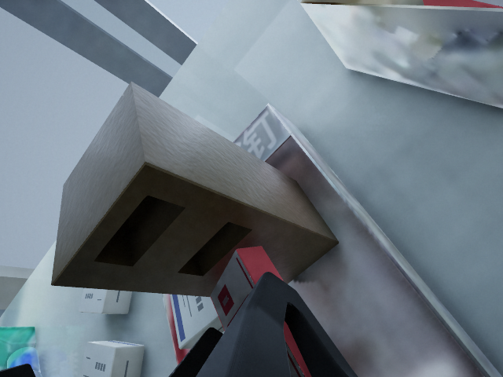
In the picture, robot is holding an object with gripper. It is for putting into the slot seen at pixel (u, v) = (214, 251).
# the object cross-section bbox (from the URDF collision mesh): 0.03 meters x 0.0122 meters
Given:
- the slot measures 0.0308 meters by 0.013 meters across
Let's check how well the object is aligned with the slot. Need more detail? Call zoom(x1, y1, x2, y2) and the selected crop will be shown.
zoom(90, 160, 290, 360)
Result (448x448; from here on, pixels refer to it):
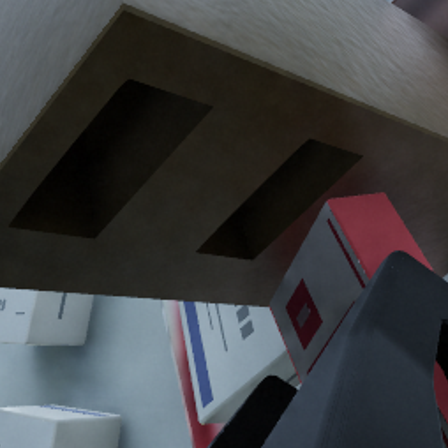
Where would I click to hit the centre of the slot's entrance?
(278, 204)
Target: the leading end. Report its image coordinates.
(323, 250)
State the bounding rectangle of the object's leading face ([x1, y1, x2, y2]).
[267, 191, 384, 305]
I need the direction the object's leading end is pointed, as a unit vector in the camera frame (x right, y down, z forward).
[-0.45, -0.63, 0.63]
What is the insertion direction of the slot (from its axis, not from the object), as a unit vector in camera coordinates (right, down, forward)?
[-0.35, -0.67, 0.65]
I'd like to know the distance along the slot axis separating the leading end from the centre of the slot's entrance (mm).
4.2 mm
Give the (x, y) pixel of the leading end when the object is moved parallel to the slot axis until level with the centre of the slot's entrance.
(316, 230)
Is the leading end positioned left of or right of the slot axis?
right
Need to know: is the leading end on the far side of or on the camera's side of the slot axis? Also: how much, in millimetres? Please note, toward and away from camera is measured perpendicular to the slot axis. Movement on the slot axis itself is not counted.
far side, 13.0 mm
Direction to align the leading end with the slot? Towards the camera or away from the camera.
towards
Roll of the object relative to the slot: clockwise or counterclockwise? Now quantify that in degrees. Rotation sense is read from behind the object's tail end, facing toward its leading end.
counterclockwise, 18°
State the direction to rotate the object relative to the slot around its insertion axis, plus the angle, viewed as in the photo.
clockwise, 18°
